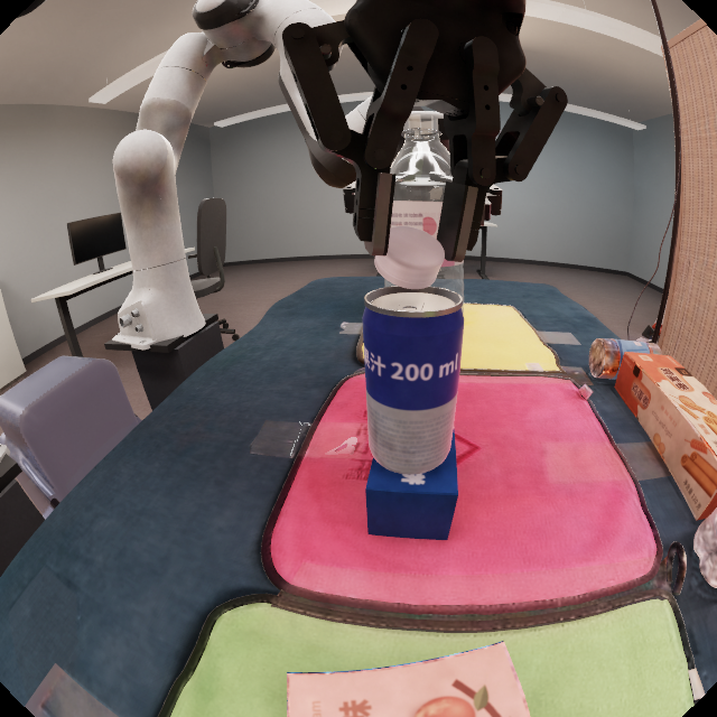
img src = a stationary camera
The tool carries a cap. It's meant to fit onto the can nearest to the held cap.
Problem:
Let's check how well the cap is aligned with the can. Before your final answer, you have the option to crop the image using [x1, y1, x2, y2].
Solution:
[310, 200, 500, 390]
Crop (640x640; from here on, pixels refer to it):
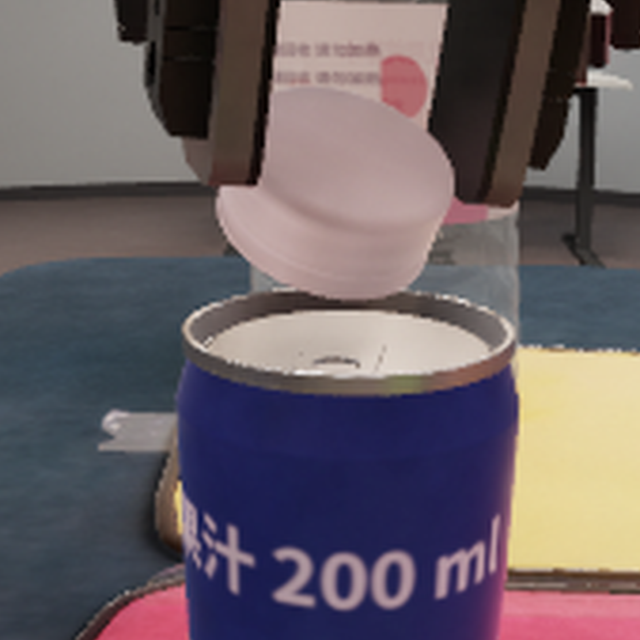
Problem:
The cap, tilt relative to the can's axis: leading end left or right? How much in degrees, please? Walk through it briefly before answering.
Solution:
Leading end at (322, 224)
10 mm back along its center line: (341, 173)
If it were straight, that would be at (321, 158)
The difference has a component of 19.1 px right
At about 6.84 px/mm, that's 19.1 / 6.84 = 2.8 mm
Its back end leans asin(2.8 / 10) = 16° that way, so its leading end points left
Final answer: 16° left
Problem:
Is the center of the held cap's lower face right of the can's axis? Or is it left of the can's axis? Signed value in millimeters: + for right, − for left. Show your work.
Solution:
Leading end at (322, 224), can at (348, 340)
Gap along the axis ≈ 17.9 mm
Pushed straight on, it lands at (323, 337)
Its miss has a component of 25.3 px left
Scale that way ≈ 6.47 px/mm
Offset = 25.3 / 6.47 = 3.9 mm
Final answer: -3.9
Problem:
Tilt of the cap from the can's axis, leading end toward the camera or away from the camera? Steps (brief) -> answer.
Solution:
If it were straight, the cap would be seen about 80° from end-on
It's seen about 52° from end-on
Its back end leans 80 - 52 = 28° toward the camera, so its leading end points away from the camera
Final answer: Away
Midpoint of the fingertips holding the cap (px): (353, 136)
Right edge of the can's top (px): (488, 342)
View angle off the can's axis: 74°
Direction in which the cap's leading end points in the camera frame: [-0.17, 0.54, 0.82]
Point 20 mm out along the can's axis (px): (348, 212)
